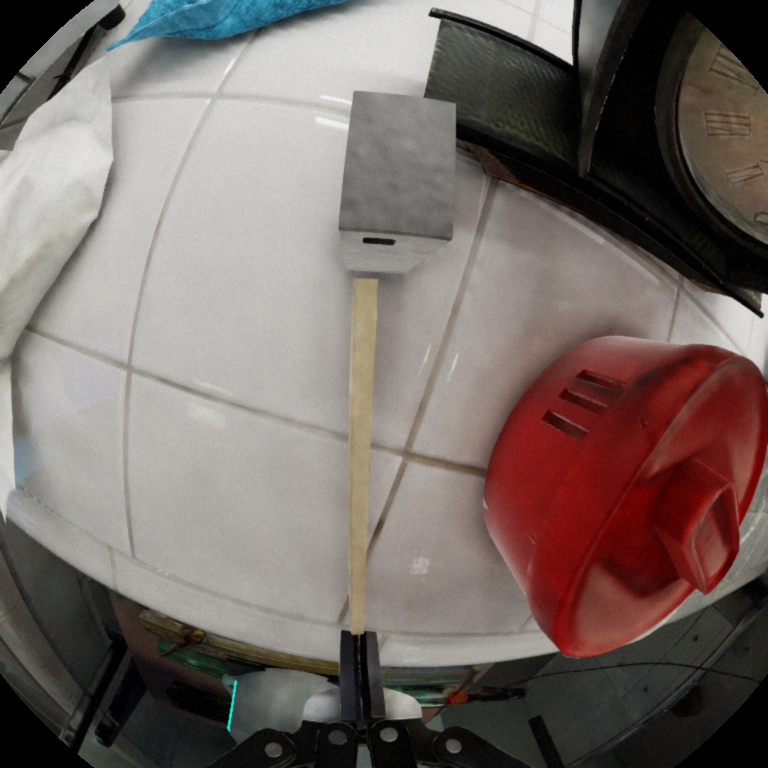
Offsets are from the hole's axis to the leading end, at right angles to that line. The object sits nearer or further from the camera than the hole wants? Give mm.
Further, 2.5 mm.

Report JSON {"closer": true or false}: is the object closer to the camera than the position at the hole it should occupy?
{"closer": false}

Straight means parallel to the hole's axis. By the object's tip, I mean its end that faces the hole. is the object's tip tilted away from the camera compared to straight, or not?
no

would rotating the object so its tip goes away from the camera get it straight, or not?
yes

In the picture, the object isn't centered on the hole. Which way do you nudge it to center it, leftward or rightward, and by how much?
Rightward, 2.0 mm
